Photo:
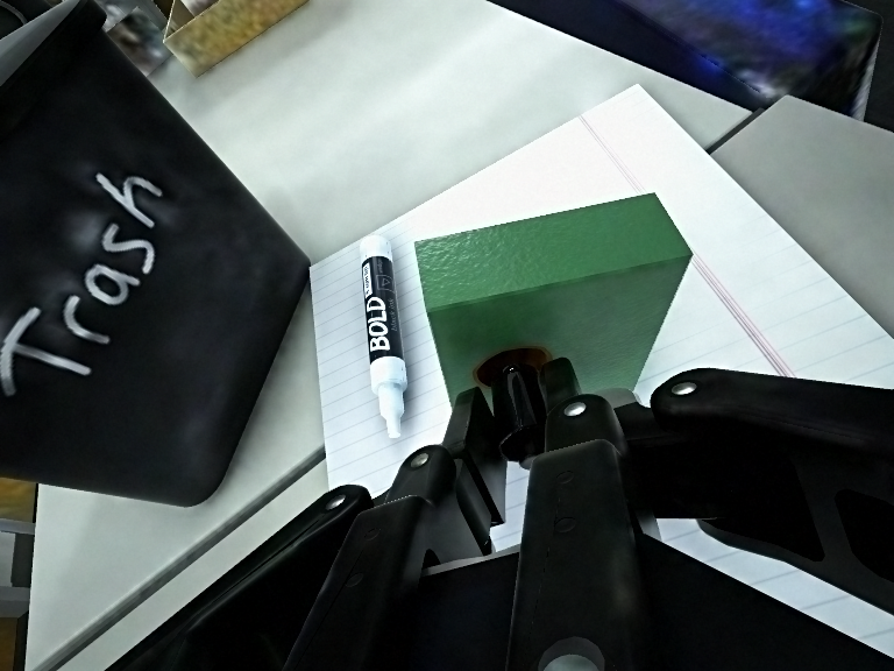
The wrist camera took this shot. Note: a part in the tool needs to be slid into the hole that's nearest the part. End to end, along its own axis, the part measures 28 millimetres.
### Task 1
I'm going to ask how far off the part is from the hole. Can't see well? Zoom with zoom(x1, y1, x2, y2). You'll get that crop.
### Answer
zoom(430, 280, 630, 480)
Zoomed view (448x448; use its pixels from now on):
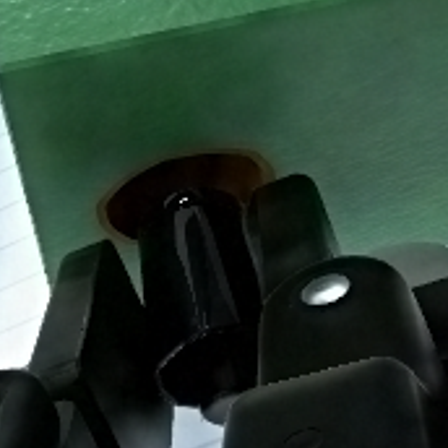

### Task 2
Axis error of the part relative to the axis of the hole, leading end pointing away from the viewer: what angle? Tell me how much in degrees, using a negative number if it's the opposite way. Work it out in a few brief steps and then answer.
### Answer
If it were straight, the part would be seen about 62° from end-on
It's seen about 52° from end-on
Its tail end leans 62 - 52 = 10° toward the viewer, so its leading end points away from the viewer
Answer: +10

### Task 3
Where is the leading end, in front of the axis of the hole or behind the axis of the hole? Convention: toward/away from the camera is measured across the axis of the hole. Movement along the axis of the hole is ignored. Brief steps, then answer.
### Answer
Leading end at (191, 222), hole at (186, 199)
Gap along the axis ≈ 2.1 mm
Pushed straight in, it lands at (187, 209)
Its miss has a component of 9.6 px away from the viewer
Scale that way ≈ 3.59 px/mm
Offset = 9.6 / 3.59 = 2.7 mm
Answer: Behind
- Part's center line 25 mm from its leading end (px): (232, 386)
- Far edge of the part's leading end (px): (200, 255)
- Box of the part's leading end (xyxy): [135, 185, 247, 257]
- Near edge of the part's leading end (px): (181, 187)
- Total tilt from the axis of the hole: 11 degrees
